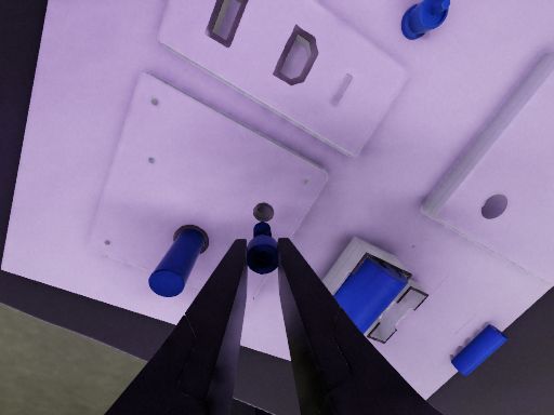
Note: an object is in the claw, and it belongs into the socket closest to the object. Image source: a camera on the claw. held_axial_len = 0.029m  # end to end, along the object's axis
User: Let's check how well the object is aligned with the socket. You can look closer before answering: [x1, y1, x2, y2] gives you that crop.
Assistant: [220, 180, 330, 290]
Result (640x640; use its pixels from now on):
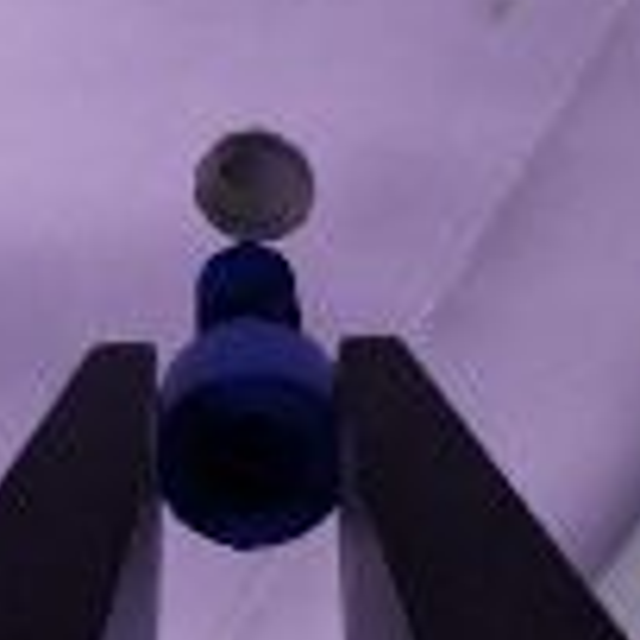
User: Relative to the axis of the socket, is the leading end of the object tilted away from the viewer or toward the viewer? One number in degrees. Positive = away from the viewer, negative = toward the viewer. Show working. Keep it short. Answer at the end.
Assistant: Leading end at (246, 285)
20 mm back along its center line: (247, 401)
If it were straight, that would be at (248, 414)
The difference has a component of 13.1 px toward the viewer
At about 12.6 px/mm, that's 13.1 / 12.6 = 1.0 mm
Its rear end leans asin(1.0 / 20) = 3° that way, so its leading end points away from the viewer
So: 3
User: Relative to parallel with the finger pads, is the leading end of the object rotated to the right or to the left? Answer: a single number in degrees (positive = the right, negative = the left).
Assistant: 1
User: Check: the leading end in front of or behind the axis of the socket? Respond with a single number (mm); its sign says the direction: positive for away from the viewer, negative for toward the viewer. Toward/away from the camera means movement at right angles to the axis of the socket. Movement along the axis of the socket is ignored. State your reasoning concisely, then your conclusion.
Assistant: Leading end at (246, 285), socket at (254, 187)
Gap along the axis ≈ 30.4 mm
Pushed straight in, it lands at (244, 155)
Its miss has a component of 32.6 px toward the viewer
Scale that way ≈ 8.9 px/mm
Offset = 32.6 / 8.9 = 3.7 mm
So: -3.7
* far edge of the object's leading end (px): (248, 331)
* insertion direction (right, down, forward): [-0.07, -0.36, 0.93]
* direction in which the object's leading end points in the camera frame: [-0.06, -0.31, 0.95]
